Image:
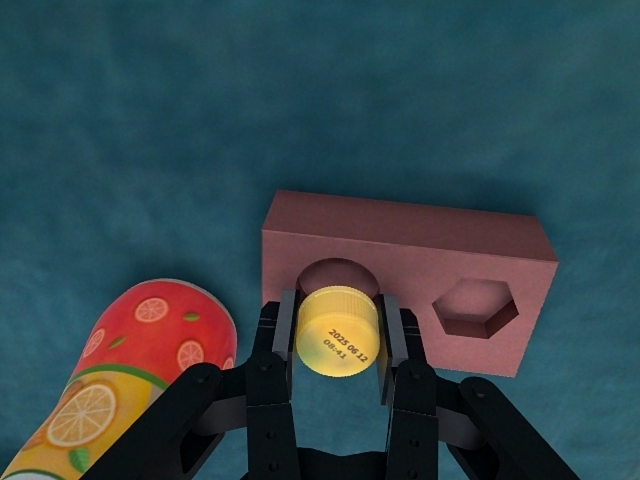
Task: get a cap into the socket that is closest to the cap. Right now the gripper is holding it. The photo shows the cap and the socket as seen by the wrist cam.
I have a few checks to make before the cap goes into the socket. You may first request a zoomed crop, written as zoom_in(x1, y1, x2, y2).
zoom_in(250, 210, 410, 370)
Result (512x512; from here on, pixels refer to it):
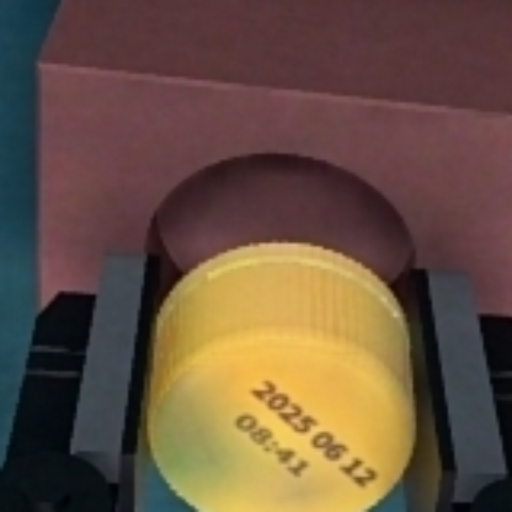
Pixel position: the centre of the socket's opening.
[279, 266]
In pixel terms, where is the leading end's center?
[280, 345]
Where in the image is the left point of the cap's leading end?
[152, 335]
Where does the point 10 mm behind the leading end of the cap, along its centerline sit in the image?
[281, 401]
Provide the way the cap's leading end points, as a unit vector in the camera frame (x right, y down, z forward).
[0.03, -0.51, 0.86]
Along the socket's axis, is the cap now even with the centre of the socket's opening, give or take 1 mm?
no
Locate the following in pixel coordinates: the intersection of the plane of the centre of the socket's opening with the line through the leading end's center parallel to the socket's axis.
[289, 278]
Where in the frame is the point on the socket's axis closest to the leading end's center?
[270, 333]
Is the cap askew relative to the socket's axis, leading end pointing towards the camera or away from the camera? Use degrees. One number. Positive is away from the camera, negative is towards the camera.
3
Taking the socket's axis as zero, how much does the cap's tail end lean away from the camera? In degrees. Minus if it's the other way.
-3
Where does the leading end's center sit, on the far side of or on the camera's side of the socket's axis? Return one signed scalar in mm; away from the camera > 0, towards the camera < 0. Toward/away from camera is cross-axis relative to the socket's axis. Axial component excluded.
2
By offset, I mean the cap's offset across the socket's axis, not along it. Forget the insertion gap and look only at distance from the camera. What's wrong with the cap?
Too far from the camera.
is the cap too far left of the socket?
no
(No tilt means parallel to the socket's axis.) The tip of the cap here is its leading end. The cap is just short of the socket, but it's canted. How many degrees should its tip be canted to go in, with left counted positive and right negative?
-5°
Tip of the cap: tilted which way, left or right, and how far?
5° to the left
